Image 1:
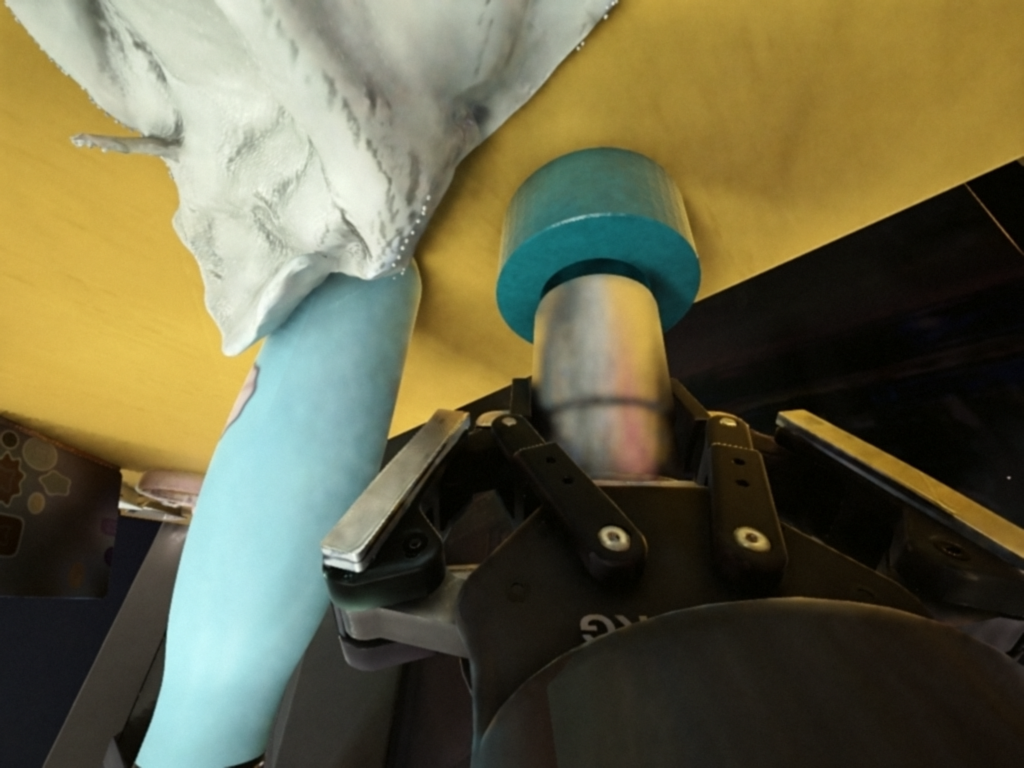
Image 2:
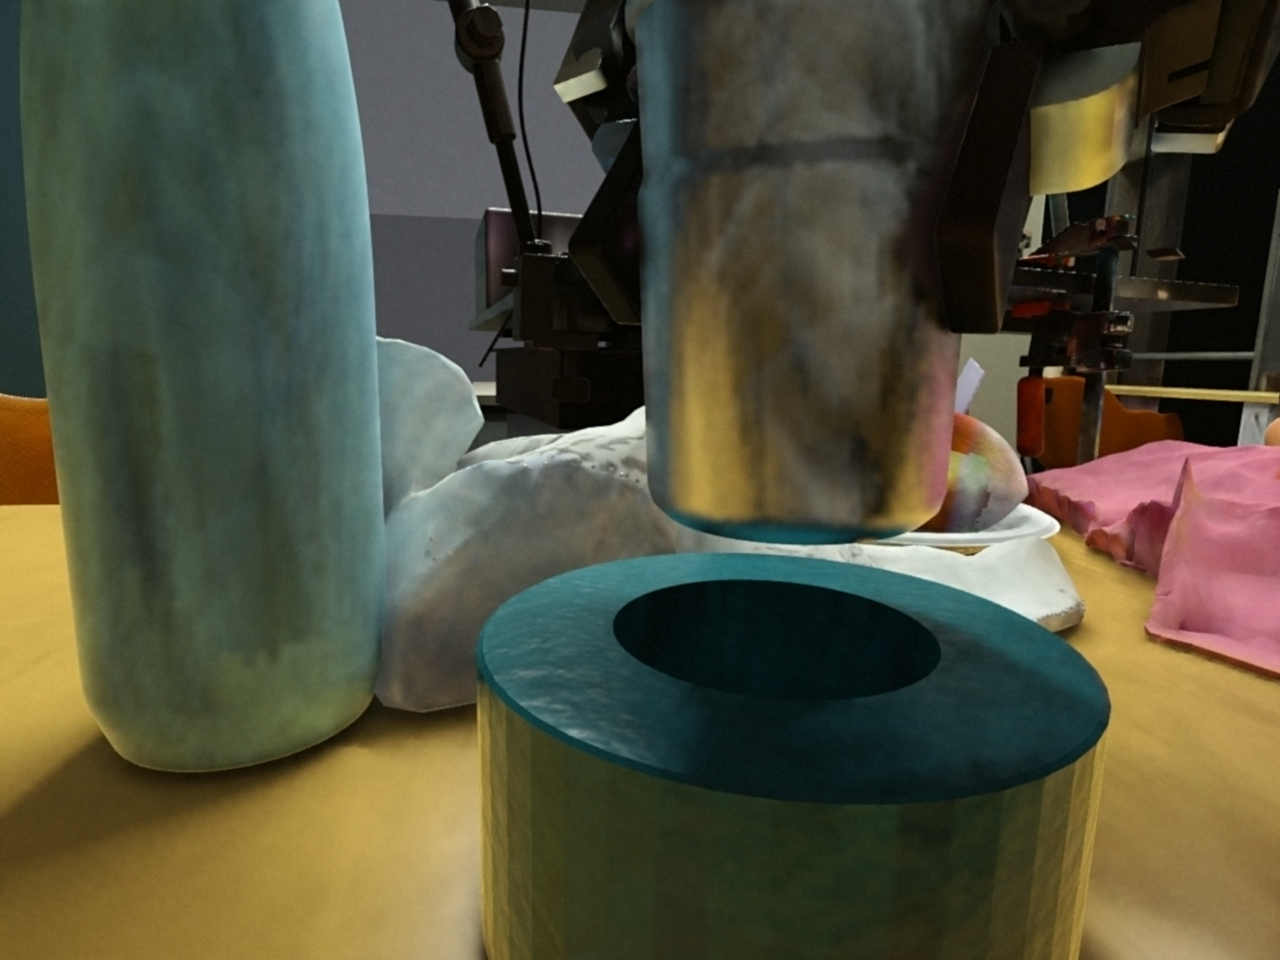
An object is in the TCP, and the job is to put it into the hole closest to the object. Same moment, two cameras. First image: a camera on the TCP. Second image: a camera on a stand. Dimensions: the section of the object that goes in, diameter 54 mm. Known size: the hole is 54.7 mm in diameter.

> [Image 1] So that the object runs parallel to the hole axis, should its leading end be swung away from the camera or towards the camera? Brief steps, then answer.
If it were straight, the object would be seen about 49° from end-on
It's seen about 53° from end-on
Its tail end leans 53 - 49 = 4° away from the camera, so its leading end points towards the camera
So: away
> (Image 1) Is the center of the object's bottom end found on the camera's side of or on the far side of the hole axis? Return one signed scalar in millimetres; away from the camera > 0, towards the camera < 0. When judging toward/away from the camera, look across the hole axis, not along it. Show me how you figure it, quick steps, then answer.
Image 1: leading end at (594, 309), hole at (593, 300)
Image 2: leading end at (790, 509), hole at (770, 626)
Let g be the gap along the axis, d the offset away from image 1's camera, and s the offset to the right in image 1
s ≈ -0.2 mm
In image 1 it looks 3.9 mm out along the axis: 0.74 g + 0.67 d = 3.9
In image 2 it looks 21.7 mm out along the axis: 0.94 g - 0.34 d - 0.07 s = 21.7
Solving: g = 18.0 mm, d = -14.0 mm
So: -14.0
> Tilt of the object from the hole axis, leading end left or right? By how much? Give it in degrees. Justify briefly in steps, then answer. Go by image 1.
Leading end at (594, 309)
50 mm back along its center line: (599, 411)
If it were straight, that would be at (600, 407)
The difference has a component of 1.4 px left
At about 2.62 px/mm, that's 1.4 / 2.62 = 0.5 mm
Its tail end leans asin(0.5 / 50) = 1° that way, so its leading end points right
So: right, 1 deg
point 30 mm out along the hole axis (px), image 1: (597, 348)
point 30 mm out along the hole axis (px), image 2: (779, 455)
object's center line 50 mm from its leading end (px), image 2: (798, 228)
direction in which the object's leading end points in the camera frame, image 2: [0.02, 0.97, 0.22]
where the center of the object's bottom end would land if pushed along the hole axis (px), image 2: (785, 602)
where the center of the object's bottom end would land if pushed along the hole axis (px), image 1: (592, 280)
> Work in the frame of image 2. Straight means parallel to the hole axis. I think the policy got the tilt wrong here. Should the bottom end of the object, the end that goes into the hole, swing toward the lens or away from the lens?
toward
